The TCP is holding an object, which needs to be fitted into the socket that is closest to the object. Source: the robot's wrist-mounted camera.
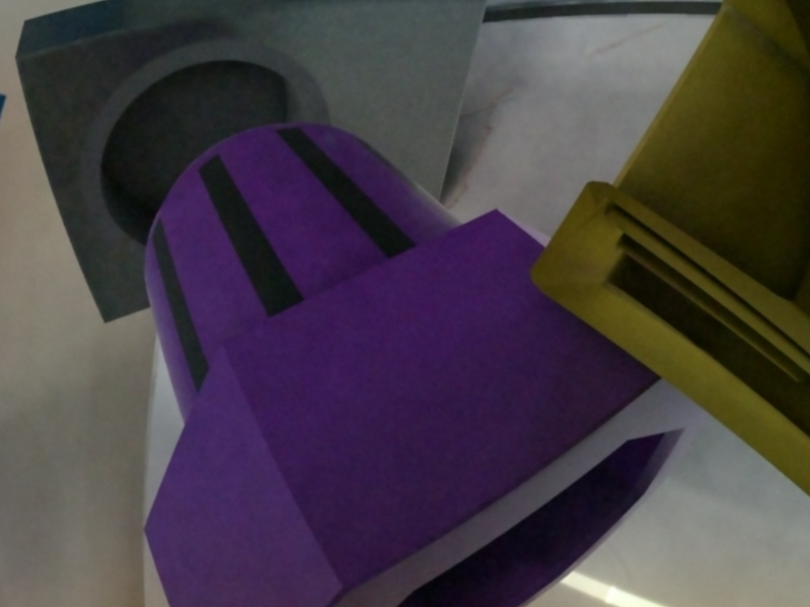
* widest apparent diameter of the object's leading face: 237 px
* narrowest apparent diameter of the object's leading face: 192 px
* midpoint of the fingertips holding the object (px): (493, 513)
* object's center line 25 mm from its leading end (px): (319, 313)
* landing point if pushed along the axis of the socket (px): (227, 155)
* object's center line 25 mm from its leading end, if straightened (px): (324, 328)
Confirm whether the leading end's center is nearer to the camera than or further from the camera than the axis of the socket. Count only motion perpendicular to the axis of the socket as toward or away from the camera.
nearer
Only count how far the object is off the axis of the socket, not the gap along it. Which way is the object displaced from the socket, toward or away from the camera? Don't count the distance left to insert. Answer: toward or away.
toward
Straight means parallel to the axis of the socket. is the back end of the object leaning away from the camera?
no
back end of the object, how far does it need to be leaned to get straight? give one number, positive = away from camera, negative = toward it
+10°
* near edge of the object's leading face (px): (221, 137)
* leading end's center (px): (270, 235)
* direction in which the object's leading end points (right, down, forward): [-0.55, -0.56, 0.61]
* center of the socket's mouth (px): (211, 166)
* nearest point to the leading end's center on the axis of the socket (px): (251, 248)
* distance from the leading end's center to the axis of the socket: 5 mm
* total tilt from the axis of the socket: 10°
